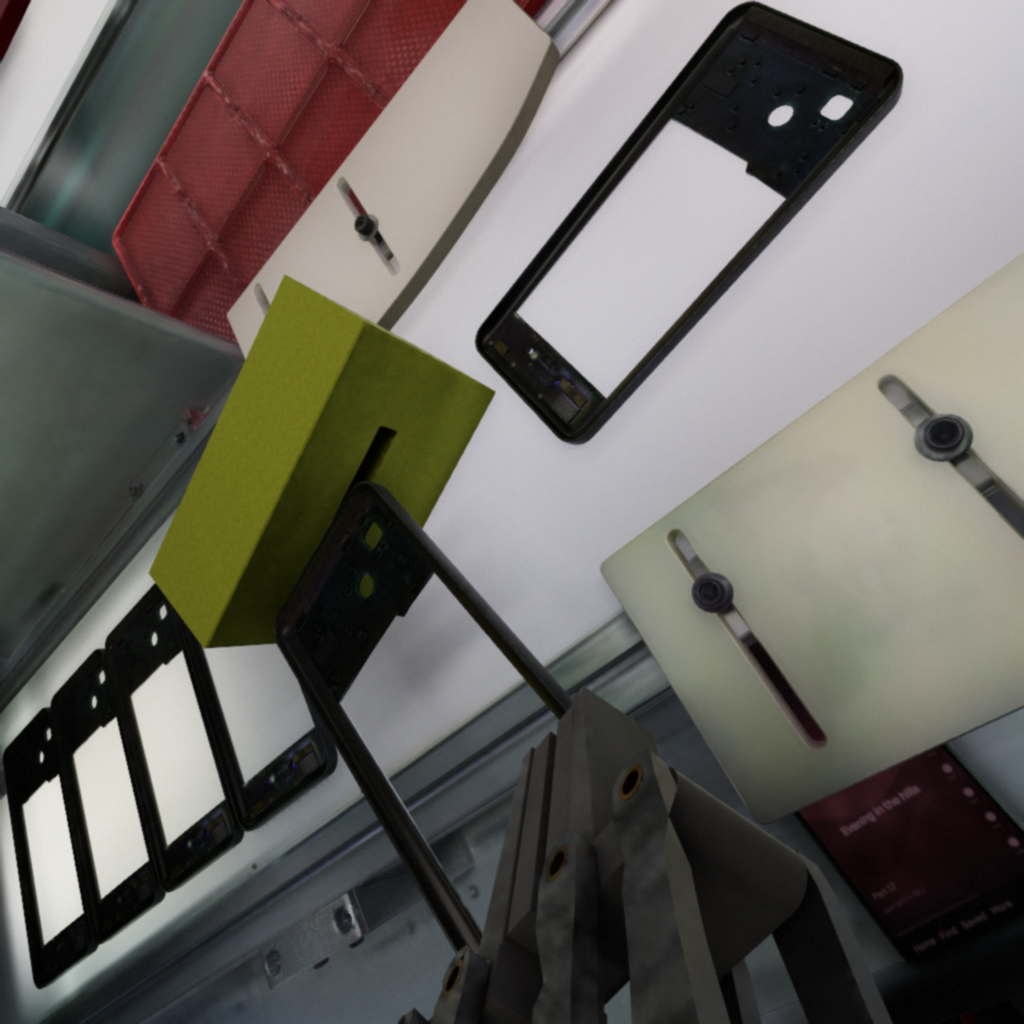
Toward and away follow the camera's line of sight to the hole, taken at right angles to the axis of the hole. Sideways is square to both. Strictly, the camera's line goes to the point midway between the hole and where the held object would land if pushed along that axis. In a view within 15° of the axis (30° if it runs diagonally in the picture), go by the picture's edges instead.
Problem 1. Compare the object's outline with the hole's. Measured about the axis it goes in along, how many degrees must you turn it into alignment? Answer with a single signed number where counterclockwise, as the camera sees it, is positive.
-1.9 degrees

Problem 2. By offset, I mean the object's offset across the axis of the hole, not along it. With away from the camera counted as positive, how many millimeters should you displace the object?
3.0 mm

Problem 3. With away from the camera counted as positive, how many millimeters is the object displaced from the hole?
-3.0 mm

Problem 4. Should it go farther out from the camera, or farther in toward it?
Farther out from the camera, 3.0 mm.

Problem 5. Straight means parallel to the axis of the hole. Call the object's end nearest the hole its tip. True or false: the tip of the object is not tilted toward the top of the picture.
False

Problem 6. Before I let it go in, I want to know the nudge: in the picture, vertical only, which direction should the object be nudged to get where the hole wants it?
Up

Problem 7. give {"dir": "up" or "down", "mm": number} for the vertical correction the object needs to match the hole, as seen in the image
{"dir": "up", "mm": 17.4}

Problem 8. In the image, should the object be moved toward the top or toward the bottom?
Top
